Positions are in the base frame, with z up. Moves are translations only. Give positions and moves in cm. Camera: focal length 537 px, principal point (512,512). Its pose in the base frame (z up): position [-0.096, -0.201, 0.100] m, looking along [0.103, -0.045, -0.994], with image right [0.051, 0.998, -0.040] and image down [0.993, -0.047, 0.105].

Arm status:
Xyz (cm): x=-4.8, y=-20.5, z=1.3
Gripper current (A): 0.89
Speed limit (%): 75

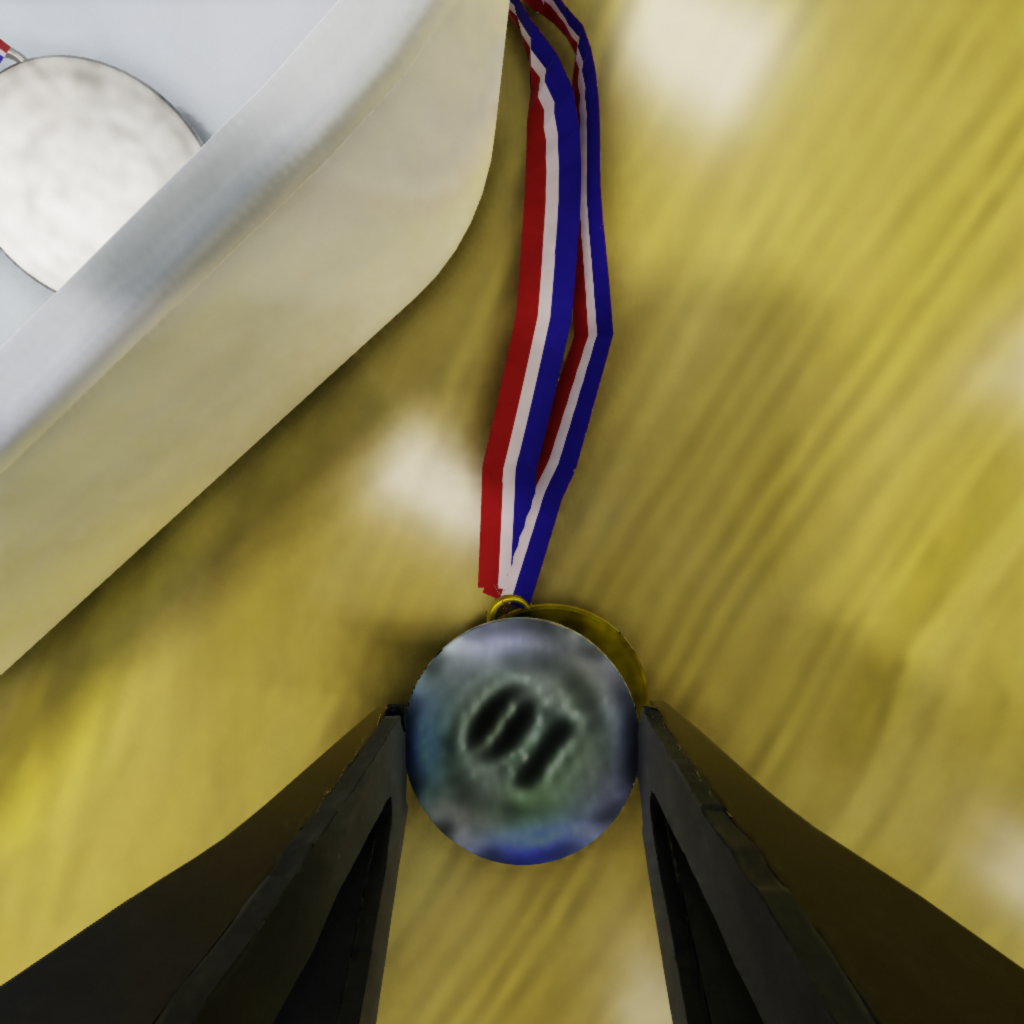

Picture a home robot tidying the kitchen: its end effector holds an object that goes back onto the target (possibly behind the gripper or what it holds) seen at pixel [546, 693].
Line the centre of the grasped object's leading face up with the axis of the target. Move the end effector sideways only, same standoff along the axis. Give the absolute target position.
x=-5.1, y=-20.0, z=1.3

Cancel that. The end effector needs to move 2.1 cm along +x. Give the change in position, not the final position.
x=2.1, y=0.0, z=0.0
